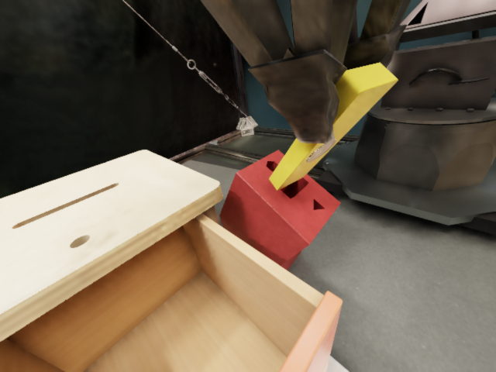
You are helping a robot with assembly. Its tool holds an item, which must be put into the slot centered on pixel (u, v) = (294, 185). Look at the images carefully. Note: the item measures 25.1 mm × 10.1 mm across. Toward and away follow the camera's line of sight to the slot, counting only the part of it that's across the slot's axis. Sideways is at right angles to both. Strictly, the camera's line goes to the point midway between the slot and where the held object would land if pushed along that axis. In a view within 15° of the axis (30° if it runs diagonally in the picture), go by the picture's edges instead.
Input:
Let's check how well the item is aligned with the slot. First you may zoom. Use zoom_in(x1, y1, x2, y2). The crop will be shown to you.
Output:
zoom_in(190, 30, 400, 240)
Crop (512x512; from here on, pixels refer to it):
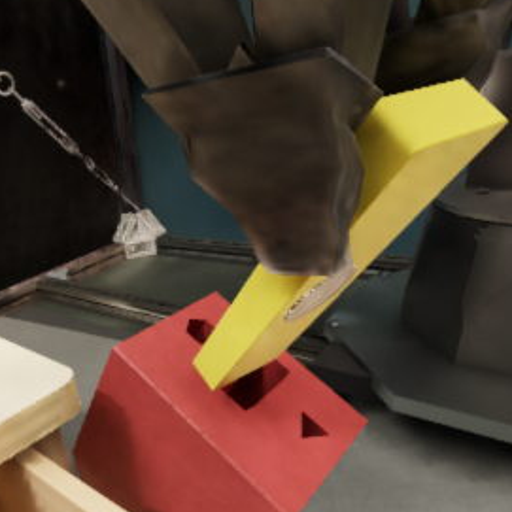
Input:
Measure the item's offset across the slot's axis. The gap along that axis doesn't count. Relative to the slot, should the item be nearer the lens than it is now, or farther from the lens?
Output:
Farther
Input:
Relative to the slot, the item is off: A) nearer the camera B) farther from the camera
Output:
A
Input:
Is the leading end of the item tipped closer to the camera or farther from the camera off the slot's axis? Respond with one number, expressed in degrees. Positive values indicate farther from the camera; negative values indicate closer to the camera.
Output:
12.8
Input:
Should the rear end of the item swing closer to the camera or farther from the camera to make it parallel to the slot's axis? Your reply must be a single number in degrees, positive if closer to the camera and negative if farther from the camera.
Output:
-12.8
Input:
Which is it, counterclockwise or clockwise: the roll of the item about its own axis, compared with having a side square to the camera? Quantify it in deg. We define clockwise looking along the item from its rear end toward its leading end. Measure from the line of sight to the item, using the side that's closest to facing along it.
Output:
18.9° clockwise
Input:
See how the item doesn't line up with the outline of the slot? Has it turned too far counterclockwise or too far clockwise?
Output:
clockwise
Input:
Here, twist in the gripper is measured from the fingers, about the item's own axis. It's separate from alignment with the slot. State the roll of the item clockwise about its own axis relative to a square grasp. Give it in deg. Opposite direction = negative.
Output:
10.6
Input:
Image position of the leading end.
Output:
[234, 361]
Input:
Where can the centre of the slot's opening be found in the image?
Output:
[254, 377]
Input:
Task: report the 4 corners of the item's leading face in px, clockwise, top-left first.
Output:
[190, 364], [256, 332], [276, 358], [210, 393]
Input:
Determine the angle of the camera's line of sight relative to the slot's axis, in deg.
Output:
50.2
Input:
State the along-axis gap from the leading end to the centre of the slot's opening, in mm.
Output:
9.1
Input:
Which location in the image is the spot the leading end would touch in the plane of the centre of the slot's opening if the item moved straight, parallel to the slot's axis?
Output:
[221, 381]
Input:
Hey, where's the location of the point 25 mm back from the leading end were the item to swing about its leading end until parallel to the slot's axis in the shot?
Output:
[281, 295]
